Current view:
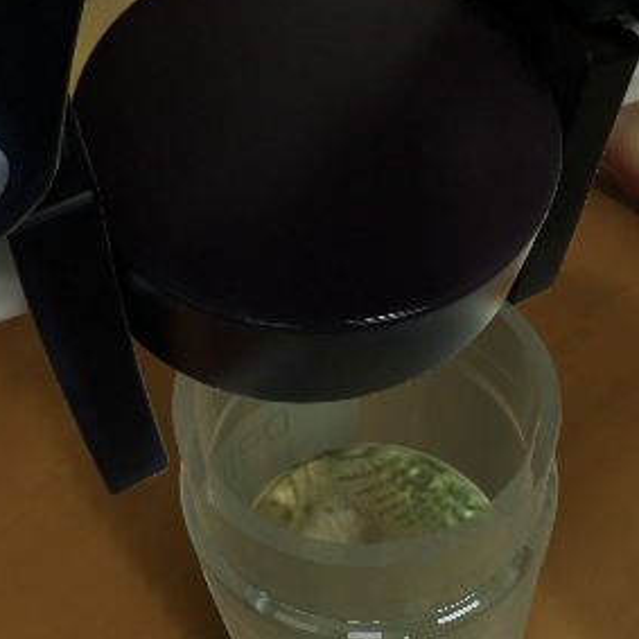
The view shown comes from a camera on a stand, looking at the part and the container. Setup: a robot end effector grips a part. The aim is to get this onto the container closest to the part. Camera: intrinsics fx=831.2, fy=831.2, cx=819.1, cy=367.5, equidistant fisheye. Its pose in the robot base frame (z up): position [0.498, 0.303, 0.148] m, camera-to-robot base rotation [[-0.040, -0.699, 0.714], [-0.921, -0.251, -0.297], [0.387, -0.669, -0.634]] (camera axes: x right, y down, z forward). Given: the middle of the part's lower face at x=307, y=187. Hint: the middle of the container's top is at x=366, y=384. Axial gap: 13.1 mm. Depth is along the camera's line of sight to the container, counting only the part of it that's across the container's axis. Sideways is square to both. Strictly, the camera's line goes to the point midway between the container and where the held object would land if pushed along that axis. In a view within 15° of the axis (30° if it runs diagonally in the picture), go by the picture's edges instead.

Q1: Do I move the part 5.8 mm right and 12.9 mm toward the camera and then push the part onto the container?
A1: Not yet. Swing the part's tail end 5 deg left and 15 deg away from the camera, pivoting on its leading end. Then make that move, and slide it straight on.

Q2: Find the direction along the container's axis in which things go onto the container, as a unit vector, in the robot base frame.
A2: [0.00, 0.00, -1.00]

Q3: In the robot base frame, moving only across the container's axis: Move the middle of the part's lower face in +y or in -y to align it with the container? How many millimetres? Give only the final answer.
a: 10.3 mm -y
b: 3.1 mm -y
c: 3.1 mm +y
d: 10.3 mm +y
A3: a

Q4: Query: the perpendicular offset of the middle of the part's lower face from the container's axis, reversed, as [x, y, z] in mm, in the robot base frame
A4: [-9.7, -10.3, 0.0]

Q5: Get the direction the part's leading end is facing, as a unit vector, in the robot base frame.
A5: [0.20, 0.18, -0.96]

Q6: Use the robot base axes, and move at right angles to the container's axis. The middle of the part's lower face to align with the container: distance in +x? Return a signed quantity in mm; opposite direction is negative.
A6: -9.7
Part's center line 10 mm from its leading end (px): x=319, y=112
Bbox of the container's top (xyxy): [171, 251, 563, 568]
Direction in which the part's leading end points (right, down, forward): [-0.55, 0.46, 0.70]
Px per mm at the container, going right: 10.2
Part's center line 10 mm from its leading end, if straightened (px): x=311, y=93
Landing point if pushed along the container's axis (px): x=308, y=291
